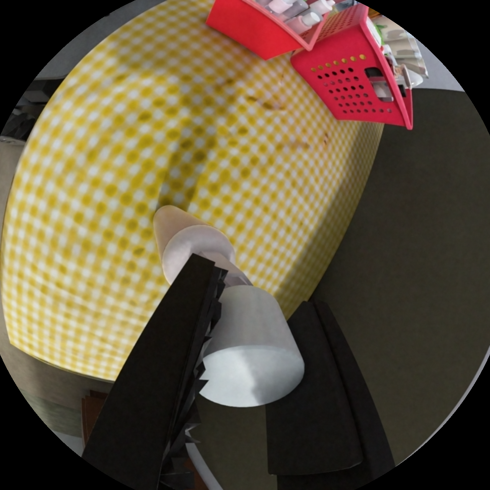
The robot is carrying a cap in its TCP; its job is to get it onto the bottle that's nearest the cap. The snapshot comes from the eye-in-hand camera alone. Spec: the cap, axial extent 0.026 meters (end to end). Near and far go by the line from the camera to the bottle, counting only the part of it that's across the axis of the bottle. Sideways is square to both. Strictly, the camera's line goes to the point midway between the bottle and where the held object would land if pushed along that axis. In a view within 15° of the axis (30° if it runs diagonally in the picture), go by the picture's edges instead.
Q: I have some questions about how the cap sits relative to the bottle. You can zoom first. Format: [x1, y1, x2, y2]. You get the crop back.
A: [130, 230, 310, 410]
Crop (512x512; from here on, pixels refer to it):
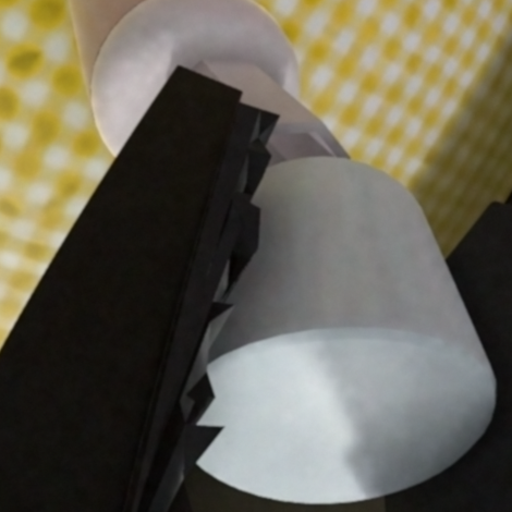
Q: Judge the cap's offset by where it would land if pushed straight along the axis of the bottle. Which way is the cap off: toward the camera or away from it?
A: Away from the camera, 3.5 mm.
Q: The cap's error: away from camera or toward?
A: Away from the camera.
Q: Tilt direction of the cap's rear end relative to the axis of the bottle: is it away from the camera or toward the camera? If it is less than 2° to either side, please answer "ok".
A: Toward
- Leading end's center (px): [319, 253]
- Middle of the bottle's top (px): [280, 193]
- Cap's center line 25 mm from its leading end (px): [336, 428]
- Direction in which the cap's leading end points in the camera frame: [-0.06, -0.22, 0.97]
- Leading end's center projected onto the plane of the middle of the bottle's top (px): [285, 214]
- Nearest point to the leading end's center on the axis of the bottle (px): [314, 232]
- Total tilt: 28°
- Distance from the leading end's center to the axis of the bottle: 3.7 mm
